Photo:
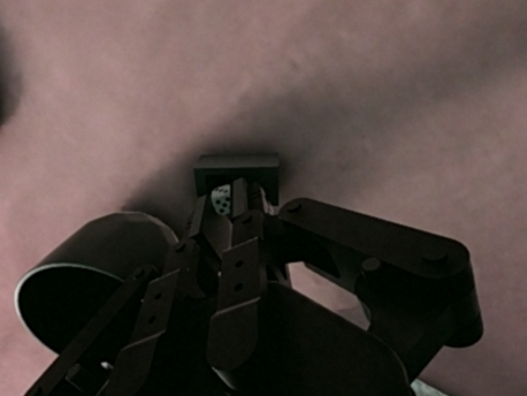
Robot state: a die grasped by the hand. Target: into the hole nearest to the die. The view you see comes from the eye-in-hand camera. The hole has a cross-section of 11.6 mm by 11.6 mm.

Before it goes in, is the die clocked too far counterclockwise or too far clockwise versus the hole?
counterclockwise

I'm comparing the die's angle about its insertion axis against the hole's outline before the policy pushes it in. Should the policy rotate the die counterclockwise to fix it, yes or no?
No.

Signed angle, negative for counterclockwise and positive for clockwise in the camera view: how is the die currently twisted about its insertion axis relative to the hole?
-15°

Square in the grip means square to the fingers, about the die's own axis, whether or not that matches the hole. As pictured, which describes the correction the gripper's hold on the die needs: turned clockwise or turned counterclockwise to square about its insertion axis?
It needs to be turned counterclockwise.

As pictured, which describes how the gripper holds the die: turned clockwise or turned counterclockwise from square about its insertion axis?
It's held turned clockwise from square.

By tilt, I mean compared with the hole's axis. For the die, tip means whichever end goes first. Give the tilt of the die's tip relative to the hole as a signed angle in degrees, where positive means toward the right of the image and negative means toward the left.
-6°

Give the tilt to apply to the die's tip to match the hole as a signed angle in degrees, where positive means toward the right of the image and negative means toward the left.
+6°

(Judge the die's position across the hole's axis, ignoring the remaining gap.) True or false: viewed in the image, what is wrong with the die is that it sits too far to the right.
True

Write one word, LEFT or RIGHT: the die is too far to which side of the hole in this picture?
RIGHT
